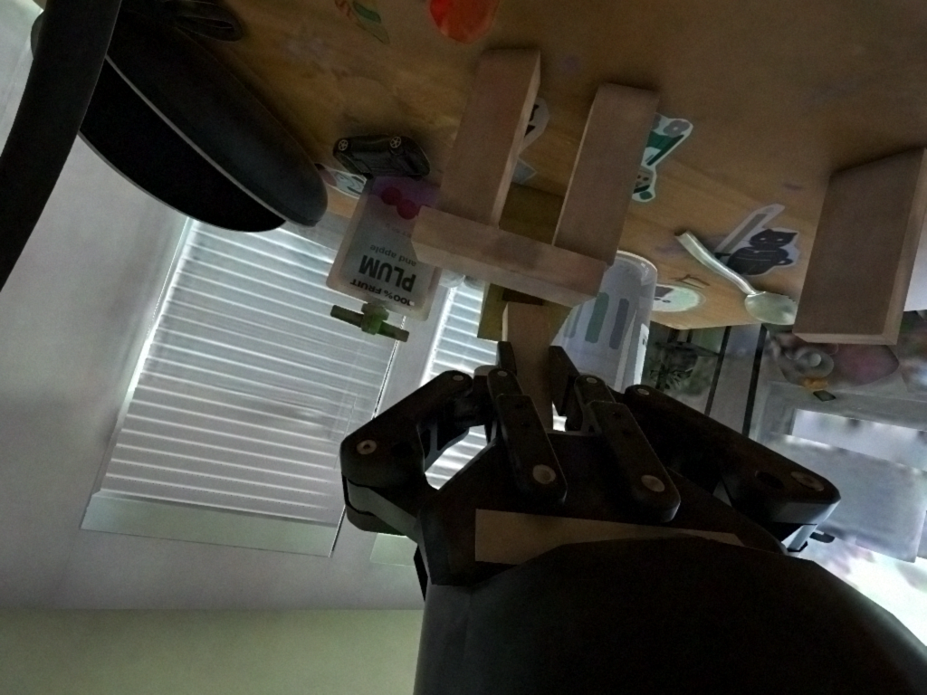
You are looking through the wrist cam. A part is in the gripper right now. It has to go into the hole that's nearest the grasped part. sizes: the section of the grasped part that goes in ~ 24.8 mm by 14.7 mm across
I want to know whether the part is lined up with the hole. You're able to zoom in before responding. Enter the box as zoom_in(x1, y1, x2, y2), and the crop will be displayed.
zoom_in(470, 230, 670, 430)
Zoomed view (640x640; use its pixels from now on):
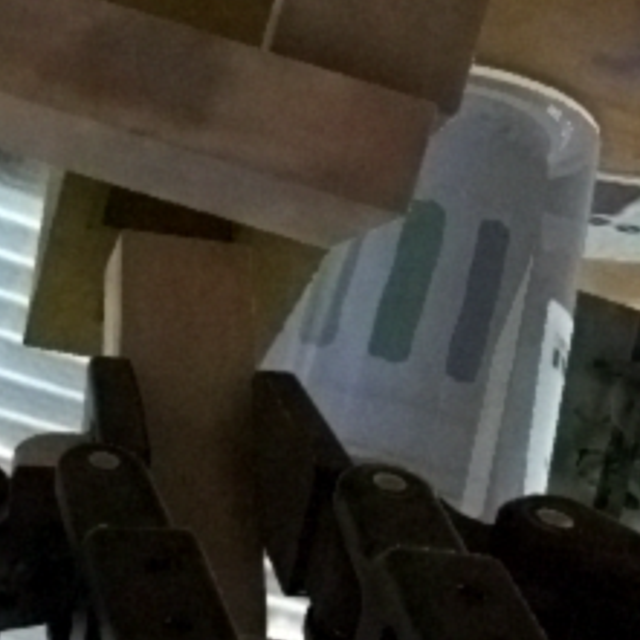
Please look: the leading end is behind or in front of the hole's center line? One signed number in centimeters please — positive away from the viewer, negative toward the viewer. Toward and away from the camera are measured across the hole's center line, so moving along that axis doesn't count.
0.44
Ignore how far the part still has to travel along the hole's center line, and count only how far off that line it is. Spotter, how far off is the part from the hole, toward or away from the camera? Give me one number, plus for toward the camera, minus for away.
-4.4 mm
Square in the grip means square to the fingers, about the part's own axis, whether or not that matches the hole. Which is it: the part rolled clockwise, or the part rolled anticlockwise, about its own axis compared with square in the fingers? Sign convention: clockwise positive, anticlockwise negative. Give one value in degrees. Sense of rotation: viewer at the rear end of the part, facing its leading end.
5
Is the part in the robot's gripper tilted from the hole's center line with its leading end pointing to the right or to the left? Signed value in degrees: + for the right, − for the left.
-2
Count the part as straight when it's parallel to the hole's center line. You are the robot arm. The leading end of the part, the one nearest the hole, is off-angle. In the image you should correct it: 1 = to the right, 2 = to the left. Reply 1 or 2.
1
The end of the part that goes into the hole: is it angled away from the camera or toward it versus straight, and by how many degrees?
Toward the camera, 11°
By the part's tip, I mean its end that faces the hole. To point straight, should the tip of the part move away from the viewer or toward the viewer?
away
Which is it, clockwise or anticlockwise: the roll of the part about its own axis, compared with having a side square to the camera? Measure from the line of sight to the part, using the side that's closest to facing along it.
clockwise
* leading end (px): (176, 256)
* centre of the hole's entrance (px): (177, 207)
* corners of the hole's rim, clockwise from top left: (118, 162), (260, 188), (231, 249), (100, 225)
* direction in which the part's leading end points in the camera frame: [0.08, -0.90, 0.42]
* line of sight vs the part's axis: 57°
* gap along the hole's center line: 0.88 cm
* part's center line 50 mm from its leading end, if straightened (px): (167, 480)
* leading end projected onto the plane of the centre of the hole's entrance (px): (177, 223)
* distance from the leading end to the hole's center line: 0.44 cm
